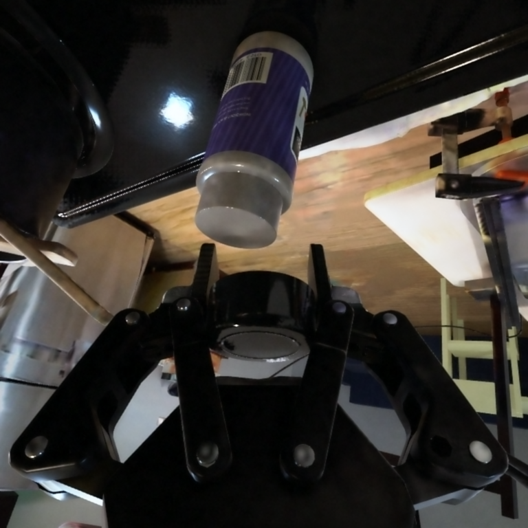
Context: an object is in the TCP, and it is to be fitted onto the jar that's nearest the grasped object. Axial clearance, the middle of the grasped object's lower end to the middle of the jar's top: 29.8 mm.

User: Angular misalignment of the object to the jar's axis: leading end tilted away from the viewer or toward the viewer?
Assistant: away
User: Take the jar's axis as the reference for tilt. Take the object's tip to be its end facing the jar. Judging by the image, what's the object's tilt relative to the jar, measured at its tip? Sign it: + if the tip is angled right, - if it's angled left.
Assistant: -7°
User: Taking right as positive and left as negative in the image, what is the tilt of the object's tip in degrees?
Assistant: -7°
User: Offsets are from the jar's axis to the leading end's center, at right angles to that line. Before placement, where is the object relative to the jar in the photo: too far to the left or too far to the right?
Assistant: It's too far to the right.
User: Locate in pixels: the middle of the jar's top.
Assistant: (235, 230)
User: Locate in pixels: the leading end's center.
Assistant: (262, 297)
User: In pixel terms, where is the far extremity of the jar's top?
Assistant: (233, 247)
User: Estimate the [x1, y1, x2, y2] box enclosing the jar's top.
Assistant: [194, 206, 276, 249]
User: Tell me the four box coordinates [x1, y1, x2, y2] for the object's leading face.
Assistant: [209, 270, 314, 318]
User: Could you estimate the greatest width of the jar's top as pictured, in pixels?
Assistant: 85 px
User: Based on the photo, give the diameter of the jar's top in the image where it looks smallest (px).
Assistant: 38 px
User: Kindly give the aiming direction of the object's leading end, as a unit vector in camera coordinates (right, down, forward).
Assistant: [0.03, -0.84, 0.54]
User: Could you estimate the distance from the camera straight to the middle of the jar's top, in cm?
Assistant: 16.3 cm
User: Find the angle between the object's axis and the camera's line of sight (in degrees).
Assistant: 63°
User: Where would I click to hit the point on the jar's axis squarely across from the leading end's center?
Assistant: (221, 290)
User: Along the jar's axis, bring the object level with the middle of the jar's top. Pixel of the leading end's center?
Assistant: (273, 236)
